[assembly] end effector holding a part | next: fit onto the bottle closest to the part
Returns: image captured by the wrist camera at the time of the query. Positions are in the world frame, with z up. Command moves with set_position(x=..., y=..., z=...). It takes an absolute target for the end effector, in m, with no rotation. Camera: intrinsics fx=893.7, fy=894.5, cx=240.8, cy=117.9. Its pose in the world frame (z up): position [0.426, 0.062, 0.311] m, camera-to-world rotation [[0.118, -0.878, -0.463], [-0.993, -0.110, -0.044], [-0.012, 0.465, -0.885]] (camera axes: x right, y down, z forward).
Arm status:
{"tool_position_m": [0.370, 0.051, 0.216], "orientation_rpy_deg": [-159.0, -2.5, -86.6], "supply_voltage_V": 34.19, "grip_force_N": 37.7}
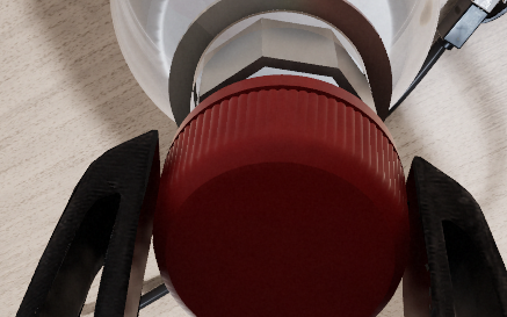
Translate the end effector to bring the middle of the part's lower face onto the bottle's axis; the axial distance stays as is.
set_position(x=0.373, y=0.051, z=0.216)
